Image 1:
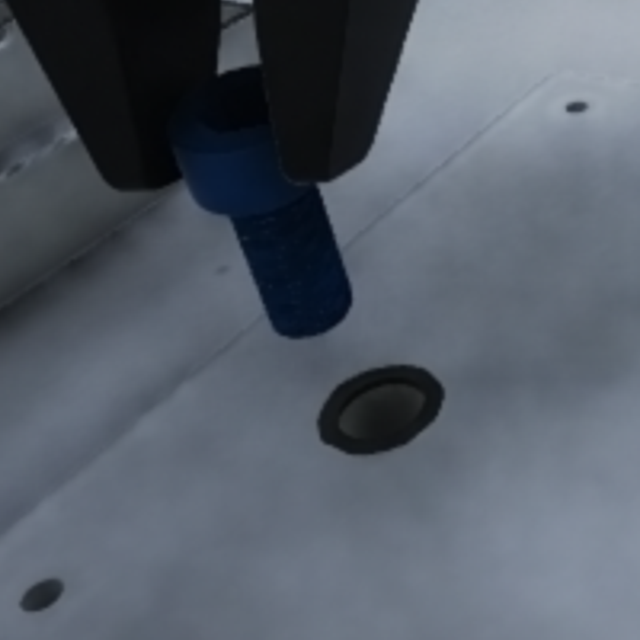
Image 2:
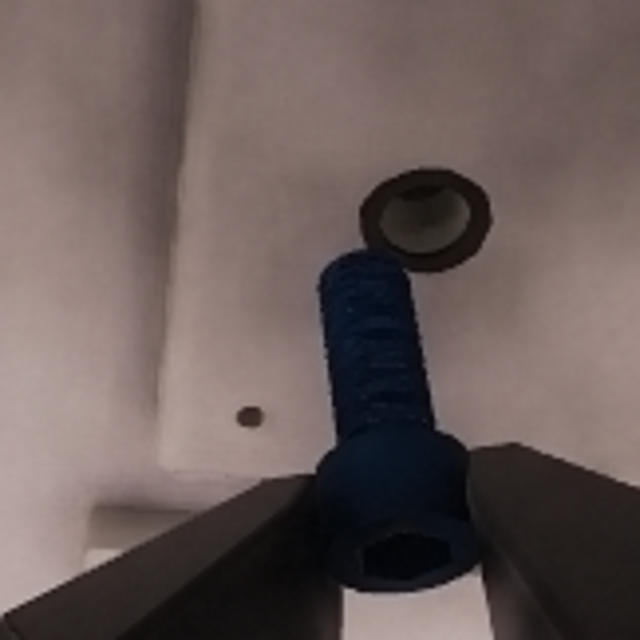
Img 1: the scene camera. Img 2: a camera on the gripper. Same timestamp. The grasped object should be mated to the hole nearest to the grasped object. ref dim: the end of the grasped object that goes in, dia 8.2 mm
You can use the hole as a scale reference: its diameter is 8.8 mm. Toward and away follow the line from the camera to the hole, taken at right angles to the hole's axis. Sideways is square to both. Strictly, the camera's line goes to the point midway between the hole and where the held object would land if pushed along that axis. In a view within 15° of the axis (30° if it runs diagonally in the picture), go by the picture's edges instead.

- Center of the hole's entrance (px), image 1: (381, 407)
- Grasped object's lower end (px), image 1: (313, 309)
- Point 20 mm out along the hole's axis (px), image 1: (347, 251)
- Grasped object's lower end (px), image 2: (363, 280)
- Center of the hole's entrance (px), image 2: (425, 222)
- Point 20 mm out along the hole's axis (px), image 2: (450, 361)
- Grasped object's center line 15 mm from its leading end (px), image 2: (384, 417)
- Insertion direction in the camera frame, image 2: [-0.02, -0.67, 0.74]
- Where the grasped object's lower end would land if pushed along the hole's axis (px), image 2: (355, 212)
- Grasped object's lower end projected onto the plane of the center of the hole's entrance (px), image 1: (331, 388)
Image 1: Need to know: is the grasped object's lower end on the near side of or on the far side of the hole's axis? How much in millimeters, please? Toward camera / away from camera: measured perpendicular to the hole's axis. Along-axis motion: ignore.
5.5 mm to the far side
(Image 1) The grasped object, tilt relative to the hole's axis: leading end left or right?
Right
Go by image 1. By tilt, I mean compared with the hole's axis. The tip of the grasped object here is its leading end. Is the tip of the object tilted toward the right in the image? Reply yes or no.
yes
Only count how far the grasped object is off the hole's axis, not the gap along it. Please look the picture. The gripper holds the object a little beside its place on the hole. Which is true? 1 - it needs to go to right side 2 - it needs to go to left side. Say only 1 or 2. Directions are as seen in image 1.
1
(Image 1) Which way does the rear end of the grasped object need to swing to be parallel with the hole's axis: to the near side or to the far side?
Far side
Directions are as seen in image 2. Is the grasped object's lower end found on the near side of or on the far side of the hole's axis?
Near side
